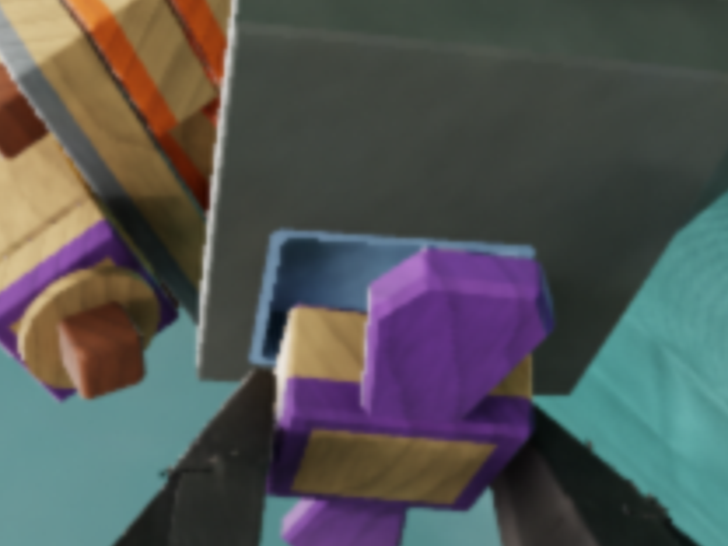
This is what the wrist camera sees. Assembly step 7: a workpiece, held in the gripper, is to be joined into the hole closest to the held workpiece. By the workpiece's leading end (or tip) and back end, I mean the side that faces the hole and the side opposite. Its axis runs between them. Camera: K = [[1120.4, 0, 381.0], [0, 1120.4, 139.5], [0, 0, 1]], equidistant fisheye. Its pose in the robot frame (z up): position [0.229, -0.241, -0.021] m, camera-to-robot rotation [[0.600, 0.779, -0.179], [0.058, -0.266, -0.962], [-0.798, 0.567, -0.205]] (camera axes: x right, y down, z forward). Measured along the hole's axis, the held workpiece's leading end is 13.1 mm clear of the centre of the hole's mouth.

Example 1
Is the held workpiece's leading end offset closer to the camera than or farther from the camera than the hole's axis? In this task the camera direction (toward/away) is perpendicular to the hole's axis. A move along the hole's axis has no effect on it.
Closer
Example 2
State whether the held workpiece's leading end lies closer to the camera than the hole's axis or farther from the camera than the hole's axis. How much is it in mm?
Closer, 6 mm
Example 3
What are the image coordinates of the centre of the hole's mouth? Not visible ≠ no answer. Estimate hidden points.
(383, 310)
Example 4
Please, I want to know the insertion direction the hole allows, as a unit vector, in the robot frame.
[-0.74, -0.43, -0.53]
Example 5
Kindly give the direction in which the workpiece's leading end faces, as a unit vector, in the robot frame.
[-0.72, -0.38, -0.59]
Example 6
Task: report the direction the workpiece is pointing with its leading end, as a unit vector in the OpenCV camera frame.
[0.02, -0.79, 0.61]
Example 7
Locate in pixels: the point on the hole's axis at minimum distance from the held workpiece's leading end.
(387, 386)
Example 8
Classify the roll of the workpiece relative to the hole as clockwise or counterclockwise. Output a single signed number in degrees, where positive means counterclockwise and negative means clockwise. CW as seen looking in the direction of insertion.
-1
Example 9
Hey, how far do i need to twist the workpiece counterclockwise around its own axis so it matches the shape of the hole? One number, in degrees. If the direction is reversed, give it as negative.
1
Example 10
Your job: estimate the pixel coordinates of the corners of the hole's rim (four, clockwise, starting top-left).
(283, 237), (522, 253), (465, 369), (260, 359)
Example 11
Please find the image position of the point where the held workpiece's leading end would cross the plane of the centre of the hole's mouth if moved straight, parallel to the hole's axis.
(385, 287)
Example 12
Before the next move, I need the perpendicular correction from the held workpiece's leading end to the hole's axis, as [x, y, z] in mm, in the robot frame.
[2.2, -5.8, 1.6]
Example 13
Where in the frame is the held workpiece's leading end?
(389, 365)
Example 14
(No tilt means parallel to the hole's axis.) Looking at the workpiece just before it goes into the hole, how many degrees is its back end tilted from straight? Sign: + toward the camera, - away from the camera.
-3°
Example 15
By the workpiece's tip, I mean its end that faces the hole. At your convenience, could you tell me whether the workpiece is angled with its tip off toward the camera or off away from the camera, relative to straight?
Toward
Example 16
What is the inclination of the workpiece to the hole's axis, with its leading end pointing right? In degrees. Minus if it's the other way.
4
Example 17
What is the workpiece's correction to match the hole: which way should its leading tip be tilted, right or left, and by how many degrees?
Left, 4 degrees
